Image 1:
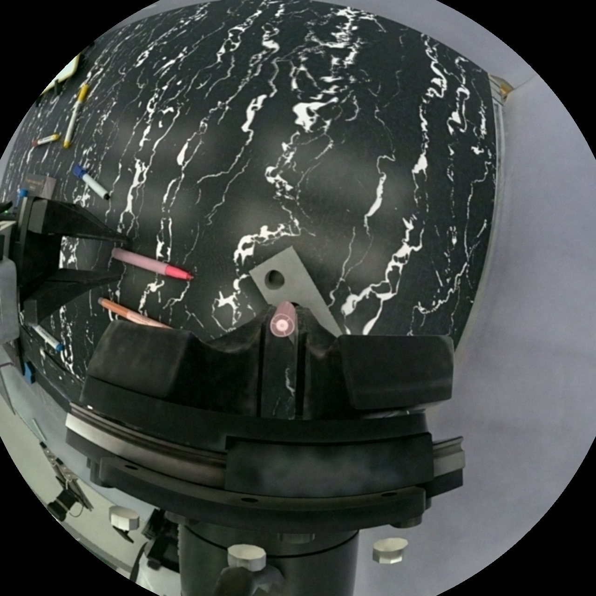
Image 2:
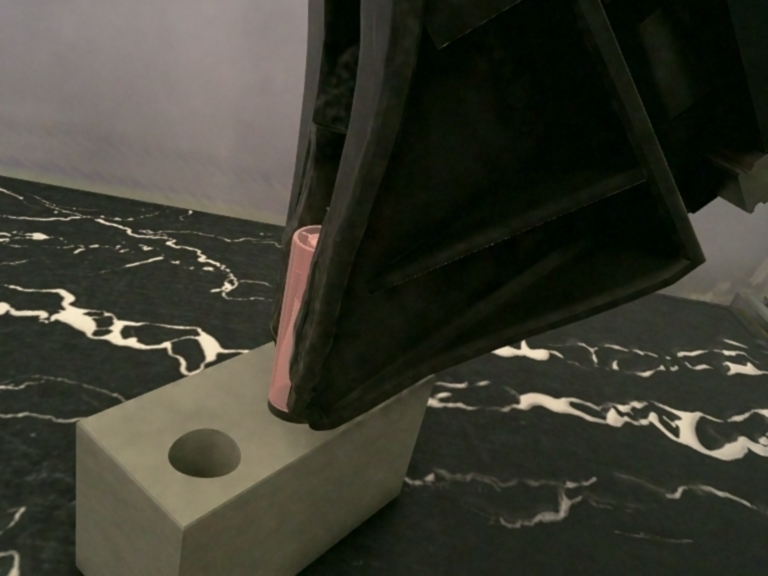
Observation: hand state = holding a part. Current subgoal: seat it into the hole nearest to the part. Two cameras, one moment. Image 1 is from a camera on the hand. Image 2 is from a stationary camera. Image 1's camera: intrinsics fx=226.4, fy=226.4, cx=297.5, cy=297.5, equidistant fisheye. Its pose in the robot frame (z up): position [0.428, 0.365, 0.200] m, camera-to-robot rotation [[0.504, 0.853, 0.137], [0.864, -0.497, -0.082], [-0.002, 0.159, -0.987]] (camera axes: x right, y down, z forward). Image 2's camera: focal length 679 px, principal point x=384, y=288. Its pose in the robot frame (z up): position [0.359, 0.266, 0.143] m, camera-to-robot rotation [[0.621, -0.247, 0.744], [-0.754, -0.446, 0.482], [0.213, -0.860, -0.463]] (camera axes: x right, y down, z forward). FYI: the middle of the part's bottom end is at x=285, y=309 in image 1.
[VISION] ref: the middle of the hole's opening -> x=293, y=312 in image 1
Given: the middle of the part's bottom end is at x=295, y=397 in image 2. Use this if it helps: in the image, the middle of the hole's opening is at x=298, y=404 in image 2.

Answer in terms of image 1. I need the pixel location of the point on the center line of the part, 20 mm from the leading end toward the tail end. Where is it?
x=284, y=317
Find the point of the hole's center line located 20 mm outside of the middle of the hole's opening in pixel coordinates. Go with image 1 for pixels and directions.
x=292, y=319
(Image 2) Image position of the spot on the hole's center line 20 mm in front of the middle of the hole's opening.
x=313, y=332
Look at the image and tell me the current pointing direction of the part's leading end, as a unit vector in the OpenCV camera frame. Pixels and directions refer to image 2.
[-0.21, 0.86, 0.46]
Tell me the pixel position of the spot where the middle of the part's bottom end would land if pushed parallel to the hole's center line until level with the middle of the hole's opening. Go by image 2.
x=291, y=419
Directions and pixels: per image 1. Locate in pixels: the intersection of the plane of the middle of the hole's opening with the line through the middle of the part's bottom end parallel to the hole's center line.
x=286, y=308
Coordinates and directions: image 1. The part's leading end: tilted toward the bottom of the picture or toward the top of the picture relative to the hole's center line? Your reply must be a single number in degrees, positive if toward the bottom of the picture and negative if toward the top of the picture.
0
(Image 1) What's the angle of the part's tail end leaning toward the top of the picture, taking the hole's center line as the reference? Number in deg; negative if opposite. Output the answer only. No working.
0
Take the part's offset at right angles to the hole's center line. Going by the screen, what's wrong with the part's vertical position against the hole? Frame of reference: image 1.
It's high
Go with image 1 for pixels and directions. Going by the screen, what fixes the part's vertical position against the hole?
Bring it lower
